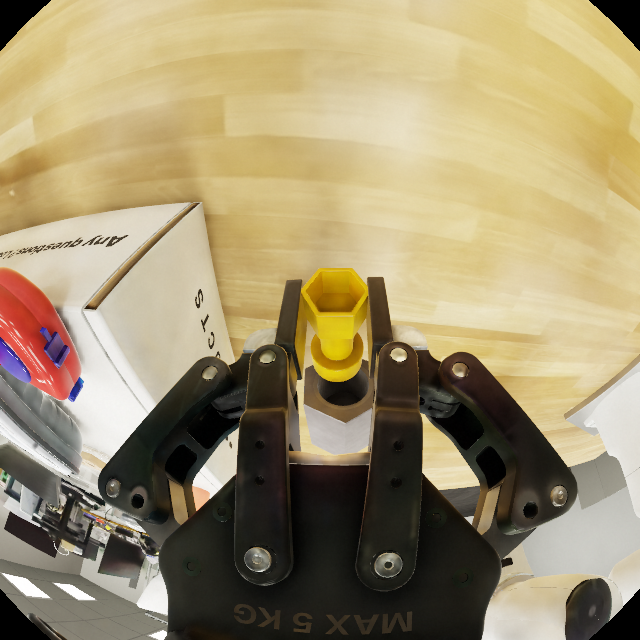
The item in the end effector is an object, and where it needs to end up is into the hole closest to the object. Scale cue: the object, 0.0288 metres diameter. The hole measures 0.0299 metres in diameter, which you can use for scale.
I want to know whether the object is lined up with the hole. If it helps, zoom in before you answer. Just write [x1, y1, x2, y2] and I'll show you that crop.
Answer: [260, 200, 520, 460]
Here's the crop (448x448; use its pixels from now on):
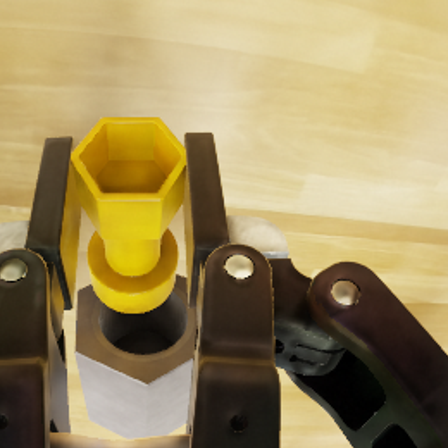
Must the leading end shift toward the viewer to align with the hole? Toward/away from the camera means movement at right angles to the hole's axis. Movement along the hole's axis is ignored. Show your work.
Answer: Leading end at (133, 274), hole at (143, 316)
Gap along the axis ≈ 7.3 mm
Pushed straight in, it lands at (133, 288)
Its miss has a component of 28.8 px away from the viewer
Scale that way ≈ 2.3 px/mm
Offset = 28.8 / 2.3 = 12.5 mm
=> yes
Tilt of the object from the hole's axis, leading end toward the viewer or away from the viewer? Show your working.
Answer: Leading end at (133, 274)
50 mm back along its center line: (131, 192)
If it were straight, that would be at (129, 155)
The difference has a component of 31.2 px toward the viewer
At about 2.33 px/mm, that's 31.2 / 2.33 = 13.4 mm
Its back end leans asin(13.4 / 50) = 16° that way, so its leading end points away from the viewer
=> away
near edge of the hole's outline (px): (144, 354)
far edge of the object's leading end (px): (132, 238)
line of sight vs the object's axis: 25°
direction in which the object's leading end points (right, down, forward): [0.06, 0.54, 0.84]
